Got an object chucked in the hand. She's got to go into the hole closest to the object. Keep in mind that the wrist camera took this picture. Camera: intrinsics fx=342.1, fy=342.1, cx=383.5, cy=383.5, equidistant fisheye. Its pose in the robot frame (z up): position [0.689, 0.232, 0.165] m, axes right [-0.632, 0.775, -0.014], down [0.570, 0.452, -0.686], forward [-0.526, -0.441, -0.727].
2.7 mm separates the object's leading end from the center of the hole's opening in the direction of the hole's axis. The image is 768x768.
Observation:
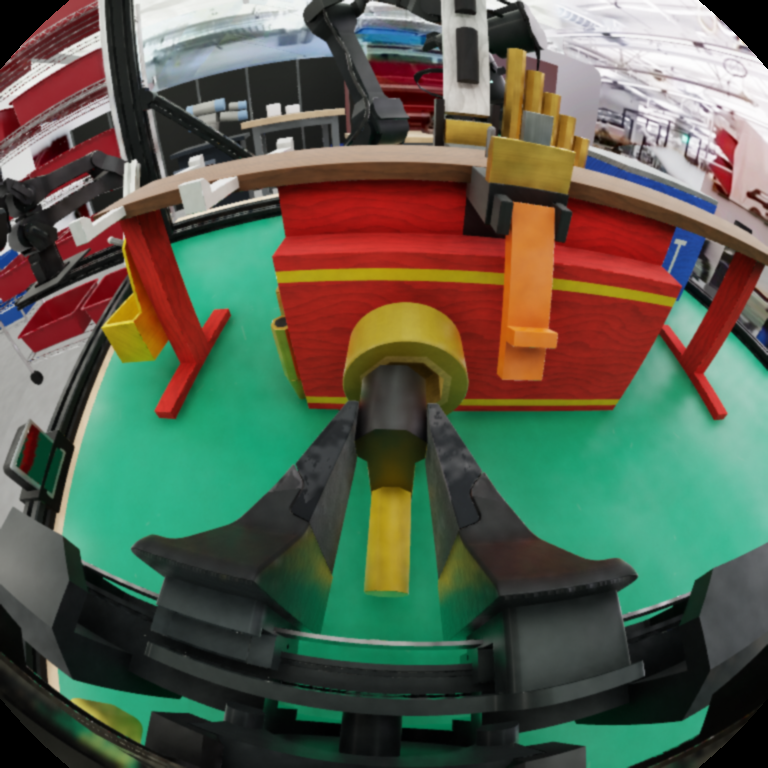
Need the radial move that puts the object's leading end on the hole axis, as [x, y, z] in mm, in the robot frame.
[-2.6, 3.4, -4.1]
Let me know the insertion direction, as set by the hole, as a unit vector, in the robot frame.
[-0.80, -0.60, 0.00]
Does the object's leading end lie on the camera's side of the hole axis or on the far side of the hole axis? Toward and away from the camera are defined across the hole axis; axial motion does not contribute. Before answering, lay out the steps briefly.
Leading end at x=394, y=386, hole at x=405, y=389
Gap along the axis ≈ 2.7 mm
Pushed straight in, it lands at x=394, y=381
Its miss has a component of 7.6 px towards the camera
Scale that way ≈ 1.85 px/mm
Offset = 7.6 / 1.85 = 4.1 mm
So: camera's side
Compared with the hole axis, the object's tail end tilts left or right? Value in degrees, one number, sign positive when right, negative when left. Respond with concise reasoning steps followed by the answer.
Leading end at x=394, y=386
50 mm back along its center line: x=387, y=519
If it were straight, that would be at x=389, y=520
The difference has a component of 2.4 px left
At about 3.65 px/mm, that's 2.4 / 3.65 = 0.7 mm
Its tail end leans asin(0.7 / 50) = 1° that way, so its leading end points right
So: -1
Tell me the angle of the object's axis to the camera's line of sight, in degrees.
47
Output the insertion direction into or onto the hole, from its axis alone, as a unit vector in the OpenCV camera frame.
[0.04, -0.73, 0.69]
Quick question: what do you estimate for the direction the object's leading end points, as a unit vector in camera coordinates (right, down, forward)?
[0.05, -0.72, 0.69]
